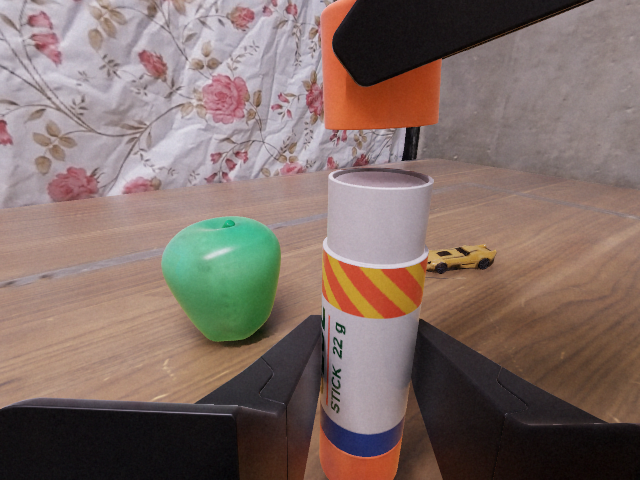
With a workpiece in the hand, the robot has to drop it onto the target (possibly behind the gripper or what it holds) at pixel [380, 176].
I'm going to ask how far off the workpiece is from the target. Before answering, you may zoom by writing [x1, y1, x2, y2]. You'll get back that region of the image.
[290, 50, 480, 240]
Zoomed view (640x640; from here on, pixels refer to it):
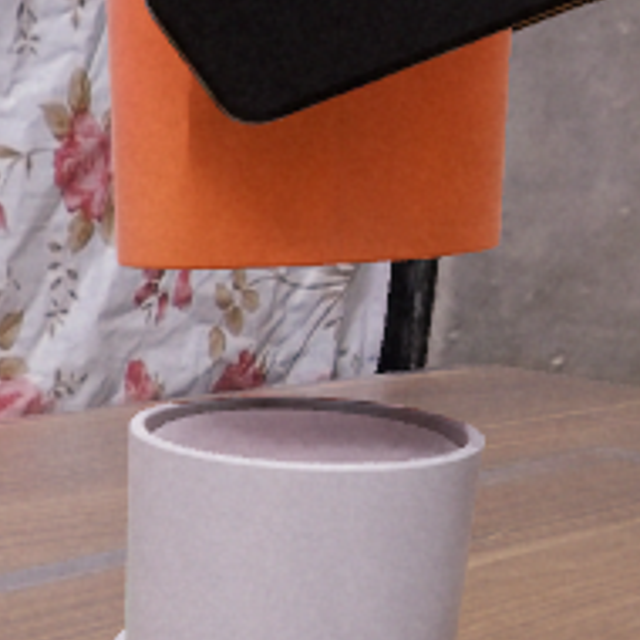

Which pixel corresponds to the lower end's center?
(302, 254)

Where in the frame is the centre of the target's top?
(303, 424)

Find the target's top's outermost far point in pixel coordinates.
(305, 395)

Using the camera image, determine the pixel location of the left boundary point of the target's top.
(129, 416)

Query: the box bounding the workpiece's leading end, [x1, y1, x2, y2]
[116, 240, 498, 270]

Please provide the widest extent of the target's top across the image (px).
352 px

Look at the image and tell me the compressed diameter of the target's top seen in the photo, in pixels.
68 px

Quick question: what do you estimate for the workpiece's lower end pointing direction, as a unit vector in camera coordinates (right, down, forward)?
[0.06, 0.93, 0.36]

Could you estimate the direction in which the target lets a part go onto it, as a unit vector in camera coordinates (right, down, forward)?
[-0.02, 0.93, 0.37]

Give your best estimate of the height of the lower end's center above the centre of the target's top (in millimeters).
11.0 mm

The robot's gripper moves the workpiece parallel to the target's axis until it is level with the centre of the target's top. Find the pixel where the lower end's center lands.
(291, 404)

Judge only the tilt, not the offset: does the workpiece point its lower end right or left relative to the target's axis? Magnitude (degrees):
Right, 4°

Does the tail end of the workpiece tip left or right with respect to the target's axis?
Left

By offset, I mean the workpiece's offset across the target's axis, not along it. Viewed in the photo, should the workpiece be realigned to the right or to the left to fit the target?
Right

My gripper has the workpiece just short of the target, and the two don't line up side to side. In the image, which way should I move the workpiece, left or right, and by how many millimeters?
Right, 1.0 mm

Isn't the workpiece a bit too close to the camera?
No

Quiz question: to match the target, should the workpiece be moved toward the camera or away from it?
Toward it

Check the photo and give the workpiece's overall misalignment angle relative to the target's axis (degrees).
4°
